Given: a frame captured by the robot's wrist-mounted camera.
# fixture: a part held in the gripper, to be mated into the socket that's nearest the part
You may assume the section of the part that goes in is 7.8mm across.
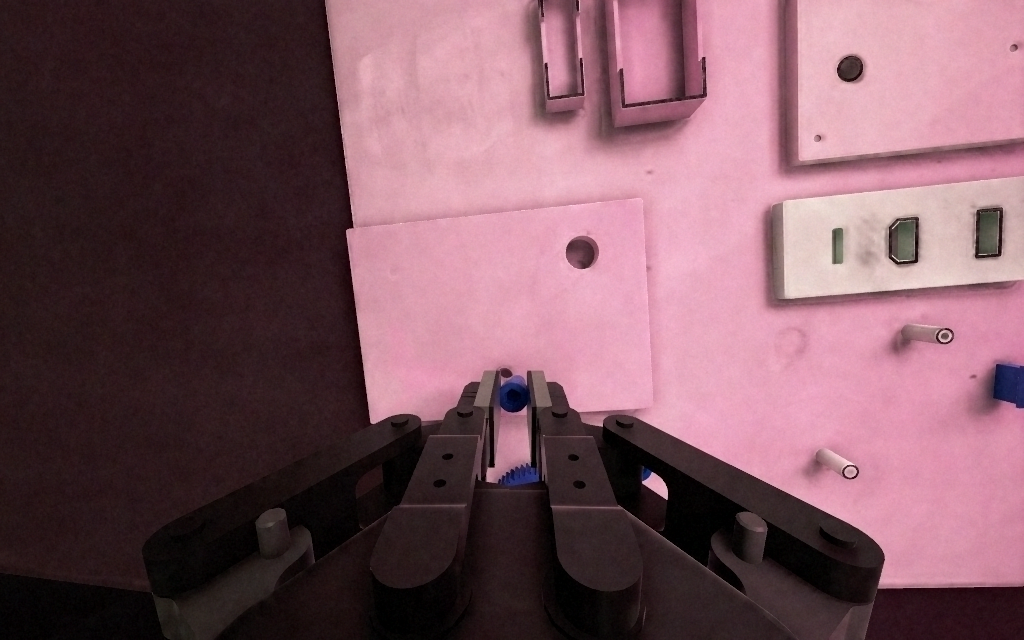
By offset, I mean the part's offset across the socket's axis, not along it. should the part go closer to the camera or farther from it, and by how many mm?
farther from the camera, 3.0 mm
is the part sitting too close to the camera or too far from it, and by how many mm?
too close to the camera, 3.0 mm
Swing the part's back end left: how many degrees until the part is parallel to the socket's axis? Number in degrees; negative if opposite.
-1
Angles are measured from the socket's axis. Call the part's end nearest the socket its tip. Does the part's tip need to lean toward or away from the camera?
It needs to lean toward the camera.
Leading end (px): (517, 383)
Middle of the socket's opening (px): (504, 376)
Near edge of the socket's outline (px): (506, 368)
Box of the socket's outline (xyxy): [496, 368, 512, 384]
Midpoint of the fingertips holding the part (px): (513, 399)
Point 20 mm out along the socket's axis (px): (500, 387)
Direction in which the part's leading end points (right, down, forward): [0.09, -0.05, 0.99]
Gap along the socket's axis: 14.9 mm
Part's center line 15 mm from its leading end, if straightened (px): (515, 392)
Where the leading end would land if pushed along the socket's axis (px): (519, 375)
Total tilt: 3 degrees
